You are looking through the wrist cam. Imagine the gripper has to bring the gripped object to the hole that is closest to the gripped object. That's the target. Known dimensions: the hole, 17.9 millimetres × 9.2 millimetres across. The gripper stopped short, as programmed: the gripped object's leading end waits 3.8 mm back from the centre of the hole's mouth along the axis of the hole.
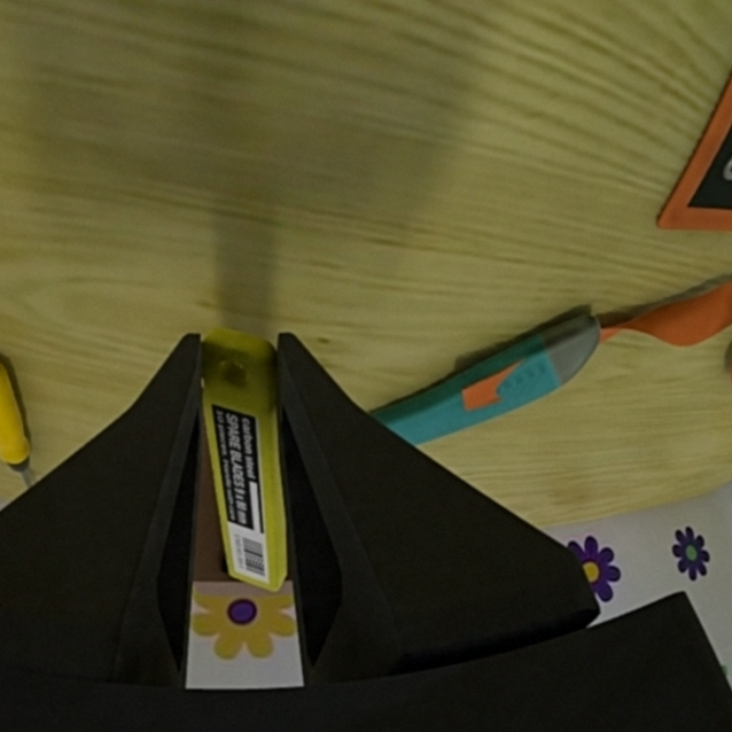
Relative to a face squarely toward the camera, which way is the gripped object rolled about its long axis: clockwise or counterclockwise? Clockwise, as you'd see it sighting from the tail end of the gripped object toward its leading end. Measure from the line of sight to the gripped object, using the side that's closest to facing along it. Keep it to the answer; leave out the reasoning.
clockwise

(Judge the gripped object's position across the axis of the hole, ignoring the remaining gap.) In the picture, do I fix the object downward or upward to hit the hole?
Fix it upward in the picture.

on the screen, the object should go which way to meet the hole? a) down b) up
b

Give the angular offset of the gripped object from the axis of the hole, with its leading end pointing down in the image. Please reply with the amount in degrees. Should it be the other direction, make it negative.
13

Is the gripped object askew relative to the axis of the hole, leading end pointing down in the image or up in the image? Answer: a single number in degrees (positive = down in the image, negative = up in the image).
13

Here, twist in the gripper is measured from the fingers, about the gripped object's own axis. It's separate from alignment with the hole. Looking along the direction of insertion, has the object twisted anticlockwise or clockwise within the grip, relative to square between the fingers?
clockwise

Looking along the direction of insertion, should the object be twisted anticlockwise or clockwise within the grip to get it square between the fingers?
anticlockwise

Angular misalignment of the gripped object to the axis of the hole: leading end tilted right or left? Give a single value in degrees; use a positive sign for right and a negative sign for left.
1

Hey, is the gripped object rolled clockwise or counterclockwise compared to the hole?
clockwise

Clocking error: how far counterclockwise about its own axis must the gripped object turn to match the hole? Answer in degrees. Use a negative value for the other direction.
25
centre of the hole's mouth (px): [245, 559]
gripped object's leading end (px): [257, 575]
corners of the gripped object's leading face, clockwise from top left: [239, 557], [287, 574], [277, 593], [228, 576]
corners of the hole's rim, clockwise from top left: [218, 546], [273, 546], [273, 571], [218, 572]
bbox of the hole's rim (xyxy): [218, 546, 273, 572]
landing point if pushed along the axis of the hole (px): [258, 577]
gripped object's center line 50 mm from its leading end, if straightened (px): [253, 532]
